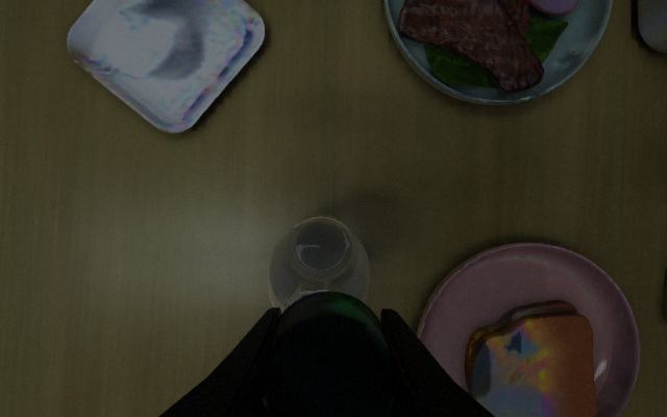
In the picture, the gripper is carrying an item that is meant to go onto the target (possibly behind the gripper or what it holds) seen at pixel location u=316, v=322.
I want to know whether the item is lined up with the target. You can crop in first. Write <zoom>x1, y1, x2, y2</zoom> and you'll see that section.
<zoom>200, 167, 450, 417</zoom>
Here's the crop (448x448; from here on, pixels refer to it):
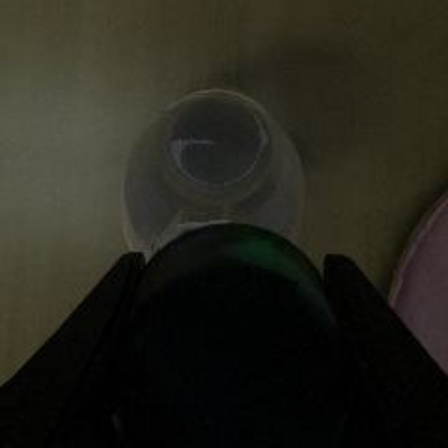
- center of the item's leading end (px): [229, 327]
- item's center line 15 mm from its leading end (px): [230, 378]
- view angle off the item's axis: 23.1°
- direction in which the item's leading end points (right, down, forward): [-0.02, -0.01, 1.00]
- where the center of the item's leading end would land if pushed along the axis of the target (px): [227, 260]
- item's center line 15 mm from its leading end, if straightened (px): [231, 379]
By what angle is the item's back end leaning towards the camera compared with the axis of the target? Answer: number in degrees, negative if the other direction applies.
0.5
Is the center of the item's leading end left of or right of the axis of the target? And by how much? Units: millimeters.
right, 4.0 mm
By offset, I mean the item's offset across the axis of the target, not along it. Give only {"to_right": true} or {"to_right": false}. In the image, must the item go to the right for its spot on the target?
{"to_right": false}
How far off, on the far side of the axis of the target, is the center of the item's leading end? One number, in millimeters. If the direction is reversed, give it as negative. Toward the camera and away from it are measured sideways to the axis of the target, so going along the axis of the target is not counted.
-3.7
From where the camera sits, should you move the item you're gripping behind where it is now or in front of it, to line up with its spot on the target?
Behind
